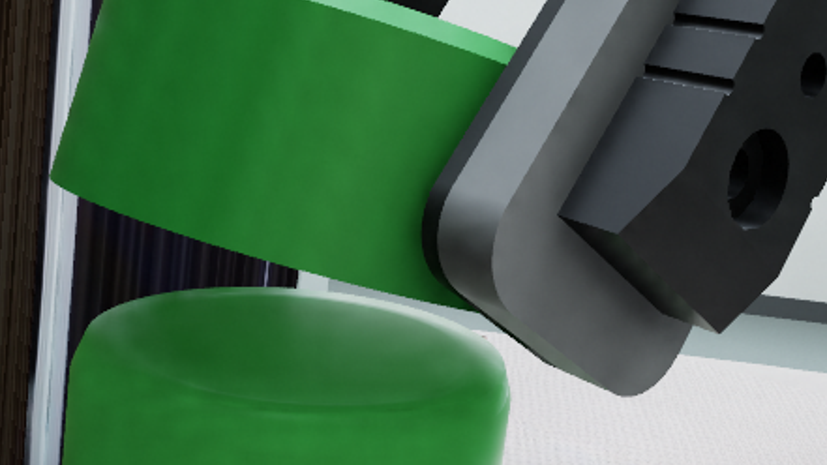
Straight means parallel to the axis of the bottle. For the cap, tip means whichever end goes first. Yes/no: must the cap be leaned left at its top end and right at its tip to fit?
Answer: yes
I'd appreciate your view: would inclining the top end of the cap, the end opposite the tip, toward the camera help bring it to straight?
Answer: Yes
